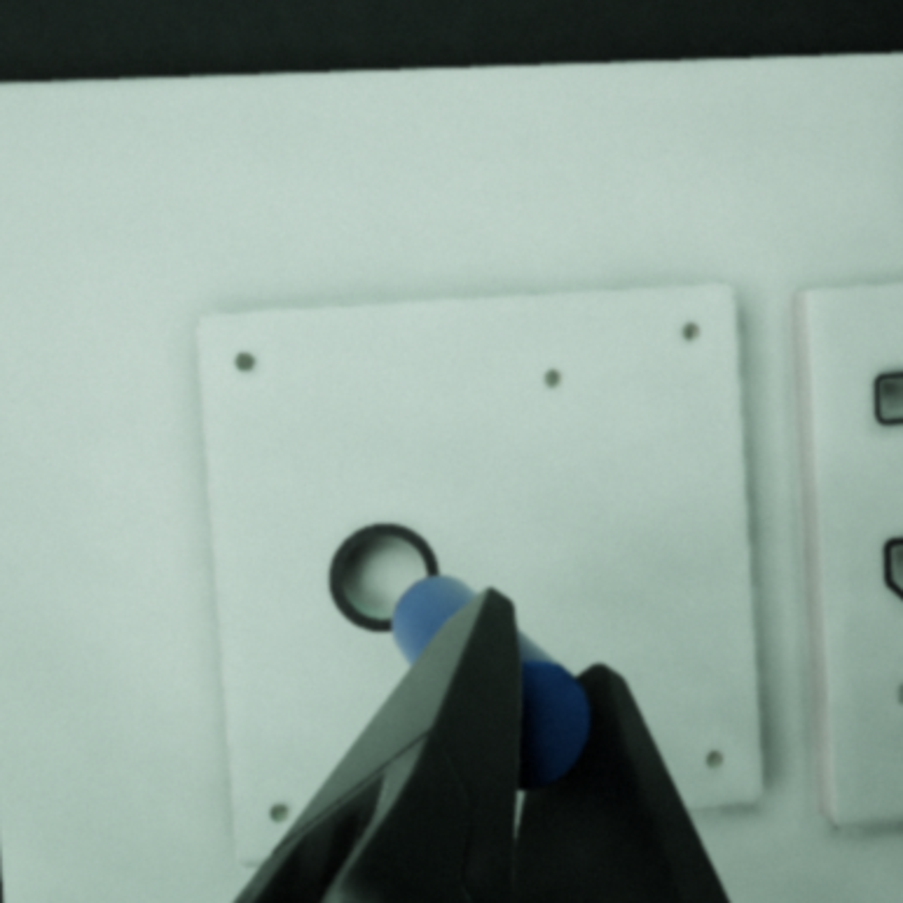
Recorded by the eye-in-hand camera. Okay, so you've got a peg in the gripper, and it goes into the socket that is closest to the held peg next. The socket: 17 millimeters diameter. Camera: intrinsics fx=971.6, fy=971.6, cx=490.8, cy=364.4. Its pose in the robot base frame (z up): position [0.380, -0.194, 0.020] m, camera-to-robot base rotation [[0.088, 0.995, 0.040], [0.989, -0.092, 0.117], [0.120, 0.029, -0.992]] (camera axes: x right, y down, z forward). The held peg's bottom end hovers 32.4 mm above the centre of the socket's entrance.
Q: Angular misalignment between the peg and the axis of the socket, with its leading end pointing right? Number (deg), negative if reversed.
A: -10

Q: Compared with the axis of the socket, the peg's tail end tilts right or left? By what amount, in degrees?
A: Right, 10°

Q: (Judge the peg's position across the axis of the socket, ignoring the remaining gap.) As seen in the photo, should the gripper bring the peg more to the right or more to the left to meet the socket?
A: It should bring it more to the left.

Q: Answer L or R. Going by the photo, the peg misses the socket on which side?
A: R

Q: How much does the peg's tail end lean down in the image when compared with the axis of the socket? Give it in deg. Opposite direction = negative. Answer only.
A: -1

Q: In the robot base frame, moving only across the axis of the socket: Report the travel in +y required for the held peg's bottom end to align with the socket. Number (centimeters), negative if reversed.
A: -0.85

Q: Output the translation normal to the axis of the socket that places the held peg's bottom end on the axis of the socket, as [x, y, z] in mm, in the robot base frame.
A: [-0.3, -8.5, 0.0]

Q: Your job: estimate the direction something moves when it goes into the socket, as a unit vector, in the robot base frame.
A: [0.00, 0.00, -1.00]

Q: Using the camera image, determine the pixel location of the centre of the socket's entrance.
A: (384, 577)

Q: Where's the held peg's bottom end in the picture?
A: (436, 621)

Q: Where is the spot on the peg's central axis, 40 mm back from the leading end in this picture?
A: (509, 701)

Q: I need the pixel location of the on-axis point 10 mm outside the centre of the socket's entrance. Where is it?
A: (384, 590)

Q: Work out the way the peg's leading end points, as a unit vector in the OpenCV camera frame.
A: [-0.29, -0.01, 0.96]

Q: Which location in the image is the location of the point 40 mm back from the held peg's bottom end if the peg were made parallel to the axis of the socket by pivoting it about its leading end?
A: (457, 711)

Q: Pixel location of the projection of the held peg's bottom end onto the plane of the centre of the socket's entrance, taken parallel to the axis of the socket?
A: (426, 574)

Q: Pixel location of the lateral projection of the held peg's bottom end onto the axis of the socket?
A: (386, 625)

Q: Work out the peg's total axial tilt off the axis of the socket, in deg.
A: 10°
